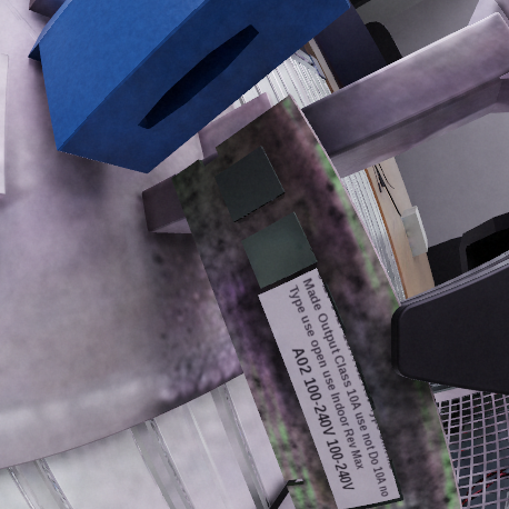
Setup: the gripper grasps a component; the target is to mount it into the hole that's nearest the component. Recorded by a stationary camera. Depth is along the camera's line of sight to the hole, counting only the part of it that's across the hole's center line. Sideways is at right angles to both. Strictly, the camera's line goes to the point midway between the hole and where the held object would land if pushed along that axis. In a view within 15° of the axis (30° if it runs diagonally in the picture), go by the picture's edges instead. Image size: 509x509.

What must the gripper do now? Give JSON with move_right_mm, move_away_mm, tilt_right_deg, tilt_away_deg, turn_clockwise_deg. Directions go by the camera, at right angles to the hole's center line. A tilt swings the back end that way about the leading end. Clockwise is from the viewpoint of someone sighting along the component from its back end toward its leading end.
{"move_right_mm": 0.1, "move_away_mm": -0.3, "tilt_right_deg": 3, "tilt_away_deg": -2, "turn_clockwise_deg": 0}

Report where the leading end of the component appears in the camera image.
[228, 139]

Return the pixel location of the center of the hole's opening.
[196, 80]

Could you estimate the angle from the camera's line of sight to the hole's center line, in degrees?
50

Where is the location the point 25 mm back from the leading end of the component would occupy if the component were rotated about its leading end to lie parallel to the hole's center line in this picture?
[285, 248]

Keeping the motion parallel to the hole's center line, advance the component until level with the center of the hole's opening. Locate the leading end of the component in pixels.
[196, 81]

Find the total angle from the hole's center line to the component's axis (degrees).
3
